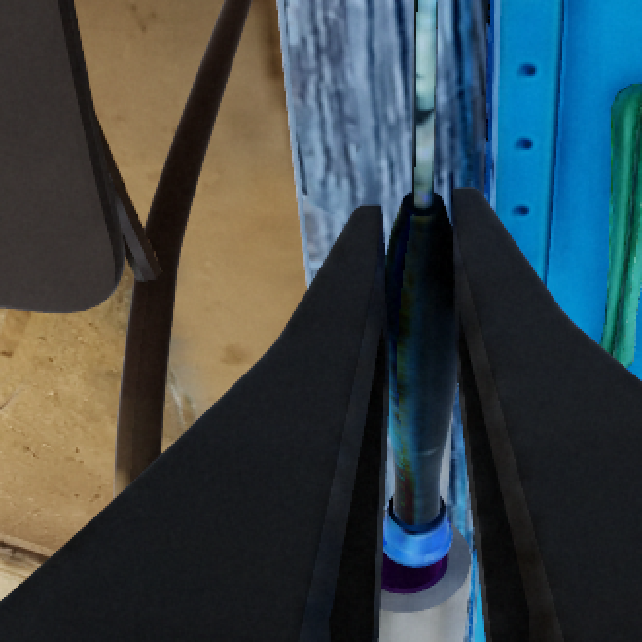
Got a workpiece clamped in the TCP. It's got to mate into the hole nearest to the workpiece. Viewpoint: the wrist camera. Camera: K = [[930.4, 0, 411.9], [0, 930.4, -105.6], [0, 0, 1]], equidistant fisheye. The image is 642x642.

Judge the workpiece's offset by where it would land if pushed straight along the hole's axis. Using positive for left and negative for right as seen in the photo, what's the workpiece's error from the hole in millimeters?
-2.1 mm
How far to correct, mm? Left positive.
2.1 mm
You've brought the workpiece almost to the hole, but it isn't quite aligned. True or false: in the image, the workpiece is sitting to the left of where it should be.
False
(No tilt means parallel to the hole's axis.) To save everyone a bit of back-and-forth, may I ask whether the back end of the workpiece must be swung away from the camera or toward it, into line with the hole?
Away
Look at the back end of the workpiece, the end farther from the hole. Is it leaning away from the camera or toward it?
Toward it
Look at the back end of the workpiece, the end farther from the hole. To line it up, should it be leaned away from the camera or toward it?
Away
